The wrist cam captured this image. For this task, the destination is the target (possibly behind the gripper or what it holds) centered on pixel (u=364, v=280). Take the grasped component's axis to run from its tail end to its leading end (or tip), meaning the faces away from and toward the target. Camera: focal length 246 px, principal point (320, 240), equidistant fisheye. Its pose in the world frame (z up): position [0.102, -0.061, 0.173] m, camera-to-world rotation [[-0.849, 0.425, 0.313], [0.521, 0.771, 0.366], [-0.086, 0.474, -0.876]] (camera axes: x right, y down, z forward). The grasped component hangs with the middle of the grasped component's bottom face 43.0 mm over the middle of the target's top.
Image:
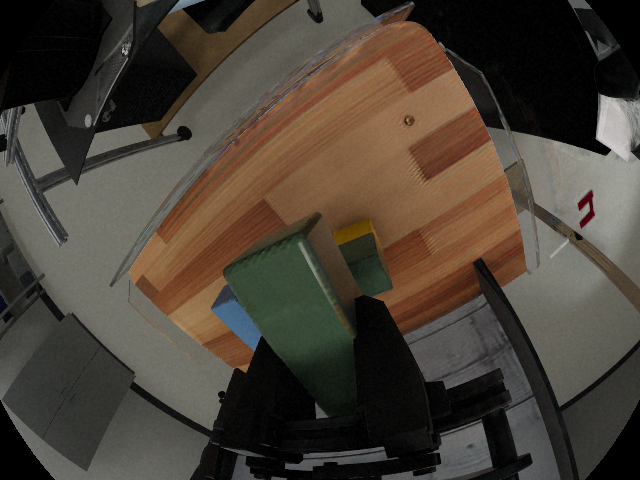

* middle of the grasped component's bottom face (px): (336, 316)
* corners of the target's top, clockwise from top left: (330, 272), (376, 252), (395, 288), (353, 305)
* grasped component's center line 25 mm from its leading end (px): (327, 357)
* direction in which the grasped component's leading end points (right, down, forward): [0.17, -0.30, 0.94]
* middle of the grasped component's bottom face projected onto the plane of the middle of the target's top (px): (338, 261)
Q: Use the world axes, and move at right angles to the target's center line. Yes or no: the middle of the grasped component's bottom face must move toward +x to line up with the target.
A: no
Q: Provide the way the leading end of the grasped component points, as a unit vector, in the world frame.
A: [0.02, 0.20, -0.98]
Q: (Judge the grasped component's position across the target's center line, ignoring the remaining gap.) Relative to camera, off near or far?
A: Near
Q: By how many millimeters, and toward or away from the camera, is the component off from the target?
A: 14.4 mm toward the camera.
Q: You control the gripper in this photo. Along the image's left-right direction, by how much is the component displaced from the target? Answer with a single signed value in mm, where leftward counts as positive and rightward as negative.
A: +14.5 mm
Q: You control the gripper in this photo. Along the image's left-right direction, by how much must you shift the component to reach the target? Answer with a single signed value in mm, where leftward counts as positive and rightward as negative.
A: -14.5 mm
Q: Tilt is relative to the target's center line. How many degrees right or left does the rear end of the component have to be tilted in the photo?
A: 4° right.
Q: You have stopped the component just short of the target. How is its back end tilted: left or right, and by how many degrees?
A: Left, 4°
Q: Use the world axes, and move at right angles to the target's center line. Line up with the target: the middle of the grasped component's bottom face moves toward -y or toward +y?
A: +y
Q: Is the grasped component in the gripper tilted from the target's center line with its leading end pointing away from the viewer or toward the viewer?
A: away
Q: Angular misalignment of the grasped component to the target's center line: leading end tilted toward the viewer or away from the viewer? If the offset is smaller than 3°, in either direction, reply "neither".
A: away
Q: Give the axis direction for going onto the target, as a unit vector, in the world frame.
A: [0.00, 0.00, -1.00]
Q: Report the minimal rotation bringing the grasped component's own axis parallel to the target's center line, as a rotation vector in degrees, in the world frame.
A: [-12, 1, 0]
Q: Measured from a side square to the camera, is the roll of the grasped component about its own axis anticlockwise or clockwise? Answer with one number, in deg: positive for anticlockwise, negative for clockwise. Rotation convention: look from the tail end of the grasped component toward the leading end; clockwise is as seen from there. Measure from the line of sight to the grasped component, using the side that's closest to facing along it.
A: 35
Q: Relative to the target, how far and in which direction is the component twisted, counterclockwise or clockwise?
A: It's twisted 3° clockwise.
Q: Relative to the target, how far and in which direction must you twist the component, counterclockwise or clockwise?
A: Twist it 3° counterclockwise.
